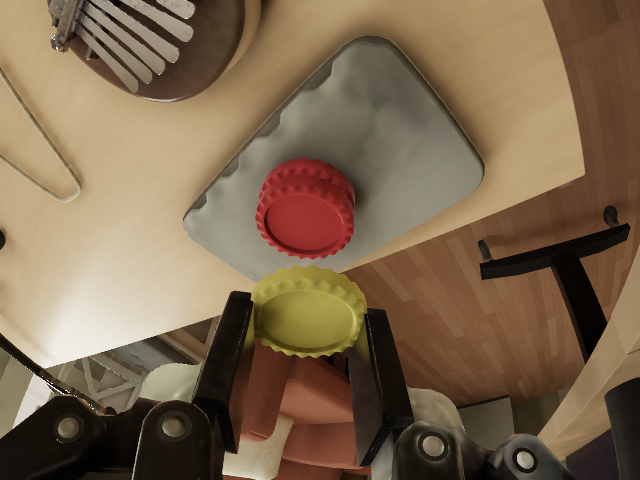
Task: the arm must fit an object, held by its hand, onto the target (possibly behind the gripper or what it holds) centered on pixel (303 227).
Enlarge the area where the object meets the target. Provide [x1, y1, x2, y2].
[200, 100, 470, 370]
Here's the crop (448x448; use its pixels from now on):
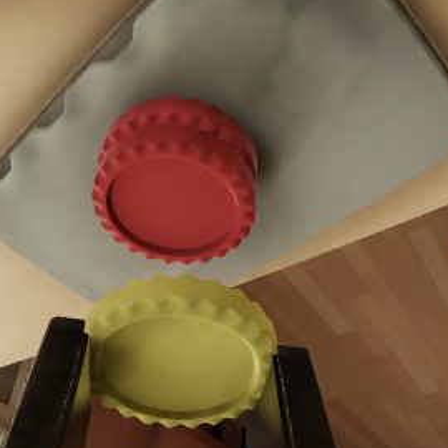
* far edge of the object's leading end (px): (168, 401)
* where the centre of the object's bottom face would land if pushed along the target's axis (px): (196, 227)
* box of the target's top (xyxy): [91, 143, 254, 265]
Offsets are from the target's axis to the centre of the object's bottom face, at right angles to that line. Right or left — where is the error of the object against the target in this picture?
Right
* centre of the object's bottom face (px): (178, 345)
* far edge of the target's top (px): (163, 264)
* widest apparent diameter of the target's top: 165 px
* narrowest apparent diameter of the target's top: 120 px
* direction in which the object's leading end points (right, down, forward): [0.02, -0.60, 0.80]
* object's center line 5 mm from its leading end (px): (177, 369)
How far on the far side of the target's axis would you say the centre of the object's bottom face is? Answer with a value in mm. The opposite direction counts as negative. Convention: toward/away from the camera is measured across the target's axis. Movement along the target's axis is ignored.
3.4
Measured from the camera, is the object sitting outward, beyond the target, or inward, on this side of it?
Outward
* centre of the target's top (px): (171, 210)
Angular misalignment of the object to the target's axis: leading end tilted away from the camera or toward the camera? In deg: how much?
away, 9°
